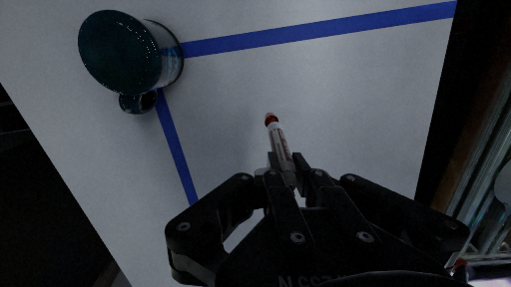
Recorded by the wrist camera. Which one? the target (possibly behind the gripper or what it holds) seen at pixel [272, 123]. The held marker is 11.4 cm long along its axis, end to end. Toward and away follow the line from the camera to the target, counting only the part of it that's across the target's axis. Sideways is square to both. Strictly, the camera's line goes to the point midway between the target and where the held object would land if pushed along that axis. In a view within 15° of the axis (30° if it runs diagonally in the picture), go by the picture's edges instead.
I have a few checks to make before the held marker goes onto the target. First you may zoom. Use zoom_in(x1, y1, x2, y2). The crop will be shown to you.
zoom_in(230, 70, 330, 170)
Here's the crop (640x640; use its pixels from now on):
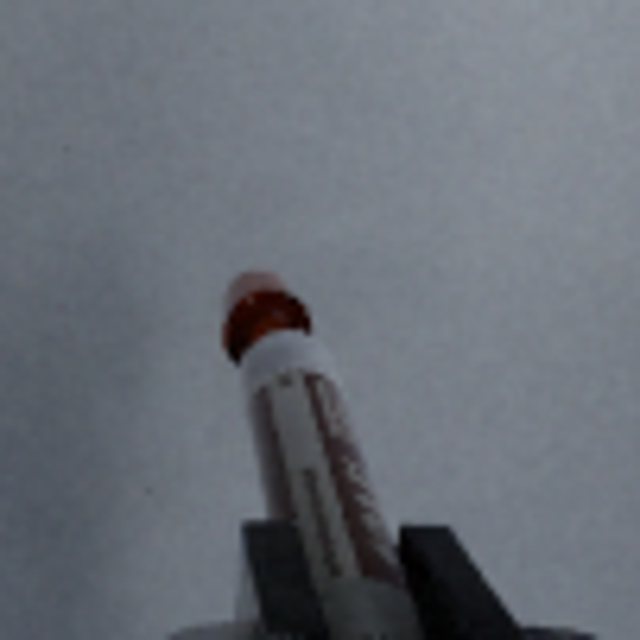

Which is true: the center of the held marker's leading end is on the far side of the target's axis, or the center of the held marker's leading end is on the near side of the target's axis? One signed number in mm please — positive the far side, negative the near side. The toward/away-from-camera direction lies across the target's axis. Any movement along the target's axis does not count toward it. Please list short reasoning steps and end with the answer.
Leading end at (285, 373), target at (271, 340)
Gap along the axis ≈ 21.0 mm
Pushed straight on, it lands at (272, 338)
Its miss has a component of 0.7 px to the near side
Scale that way ≈ 4.68 px/mm
Offset = 0.7 / 4.68 = 0.1 mm
Answer: -0.1

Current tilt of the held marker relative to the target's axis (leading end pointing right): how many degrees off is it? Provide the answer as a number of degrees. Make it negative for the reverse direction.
3

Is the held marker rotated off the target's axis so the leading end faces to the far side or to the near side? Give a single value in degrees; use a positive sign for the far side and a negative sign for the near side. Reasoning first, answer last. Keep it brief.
If it were straight, the held marker would be seen about 21° from end-on
It's seen about 26° from end-on
Its tail end leans 26 - 21 = 5° to the far side, so its leading end points to the near side
Answer: -5

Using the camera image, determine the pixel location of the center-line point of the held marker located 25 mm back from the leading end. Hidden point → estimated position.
(302, 434)

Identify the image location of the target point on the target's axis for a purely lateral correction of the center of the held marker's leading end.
(284, 374)
